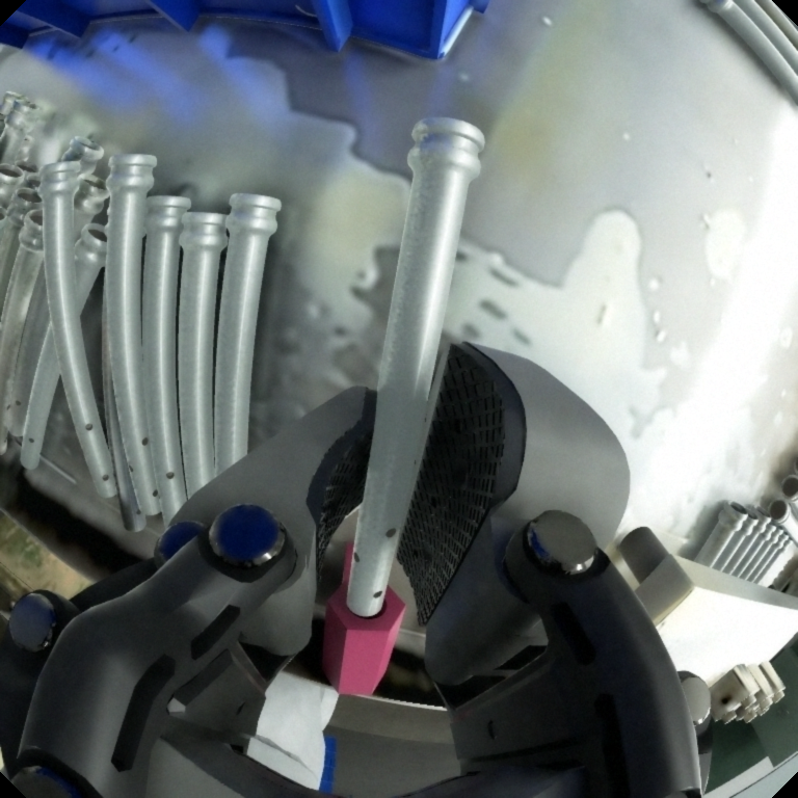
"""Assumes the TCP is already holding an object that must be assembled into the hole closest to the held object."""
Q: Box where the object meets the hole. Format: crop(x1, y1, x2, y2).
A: crop(280, 520, 430, 670)
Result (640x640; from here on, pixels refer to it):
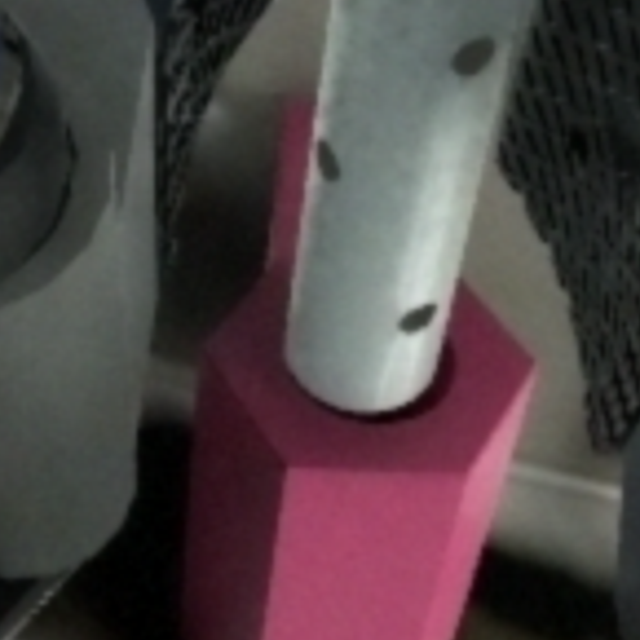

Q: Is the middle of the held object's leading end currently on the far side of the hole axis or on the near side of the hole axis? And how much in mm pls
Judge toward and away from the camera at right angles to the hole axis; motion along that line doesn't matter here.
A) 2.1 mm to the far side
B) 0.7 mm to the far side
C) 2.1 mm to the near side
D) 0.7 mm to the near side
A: C

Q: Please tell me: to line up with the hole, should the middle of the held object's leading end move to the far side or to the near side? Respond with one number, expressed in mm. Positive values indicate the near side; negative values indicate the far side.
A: -2.1

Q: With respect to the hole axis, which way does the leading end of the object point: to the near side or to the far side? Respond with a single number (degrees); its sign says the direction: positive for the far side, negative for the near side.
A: 0

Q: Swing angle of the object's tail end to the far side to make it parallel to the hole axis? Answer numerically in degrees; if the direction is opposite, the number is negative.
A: 0
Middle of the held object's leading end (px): [360, 357]
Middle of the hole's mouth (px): [371, 356]
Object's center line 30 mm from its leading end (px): [414, 65]
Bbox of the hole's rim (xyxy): [284, 293, 457, 423]
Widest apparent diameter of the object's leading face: 152 px
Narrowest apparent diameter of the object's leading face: 112 px
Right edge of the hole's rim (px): [457, 371]
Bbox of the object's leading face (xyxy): [284, 301, 435, 415]
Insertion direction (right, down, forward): [-0.17, 0.93, 0.33]
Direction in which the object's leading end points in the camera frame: [-0.17, 0.93, 0.34]
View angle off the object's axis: 39°
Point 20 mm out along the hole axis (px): [404, 179]
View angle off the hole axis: 39°
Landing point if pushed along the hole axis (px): [356, 375]
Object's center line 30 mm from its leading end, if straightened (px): [413, 64]
